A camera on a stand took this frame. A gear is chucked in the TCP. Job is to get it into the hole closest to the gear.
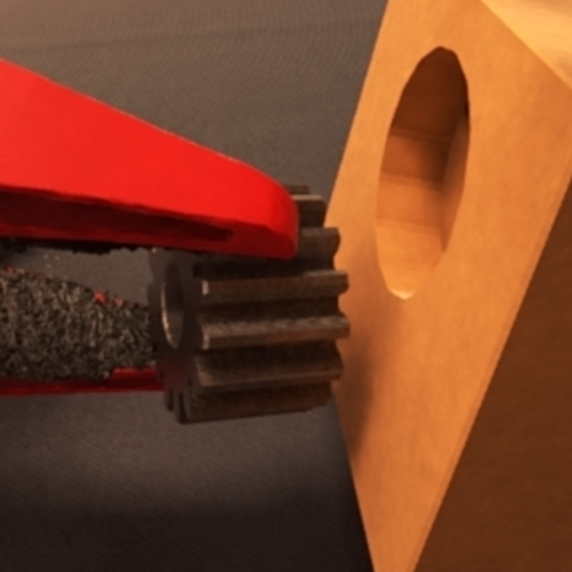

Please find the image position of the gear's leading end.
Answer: [304, 295]
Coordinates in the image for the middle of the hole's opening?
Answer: [417, 171]
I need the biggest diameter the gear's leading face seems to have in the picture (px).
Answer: 226
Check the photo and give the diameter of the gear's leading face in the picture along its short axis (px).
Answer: 84
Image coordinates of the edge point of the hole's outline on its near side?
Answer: [467, 167]
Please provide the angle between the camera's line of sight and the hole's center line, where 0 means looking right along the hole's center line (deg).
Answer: 71
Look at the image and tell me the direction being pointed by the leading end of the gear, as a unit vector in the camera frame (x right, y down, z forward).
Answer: [0.93, 0.00, 0.36]
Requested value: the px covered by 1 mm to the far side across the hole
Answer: 2.0
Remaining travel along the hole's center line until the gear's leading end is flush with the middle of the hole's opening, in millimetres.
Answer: 12 mm
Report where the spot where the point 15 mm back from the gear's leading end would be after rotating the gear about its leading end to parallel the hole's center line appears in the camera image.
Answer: [226, 283]
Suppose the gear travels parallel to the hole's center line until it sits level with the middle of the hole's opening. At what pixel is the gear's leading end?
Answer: [365, 303]
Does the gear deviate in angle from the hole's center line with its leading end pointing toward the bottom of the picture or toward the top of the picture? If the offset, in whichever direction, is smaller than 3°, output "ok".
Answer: Up
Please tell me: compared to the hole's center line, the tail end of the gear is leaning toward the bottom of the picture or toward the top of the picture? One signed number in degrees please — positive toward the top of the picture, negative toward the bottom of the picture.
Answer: -10
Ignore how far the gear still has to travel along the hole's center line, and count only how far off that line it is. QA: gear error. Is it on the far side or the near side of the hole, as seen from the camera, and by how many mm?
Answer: Far side, 18 mm
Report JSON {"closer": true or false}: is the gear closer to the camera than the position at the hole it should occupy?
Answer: {"closer": false}
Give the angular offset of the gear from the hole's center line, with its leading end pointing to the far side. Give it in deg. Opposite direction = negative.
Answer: 9
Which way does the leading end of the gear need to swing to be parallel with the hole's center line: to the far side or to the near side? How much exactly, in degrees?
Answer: 9° to the near side
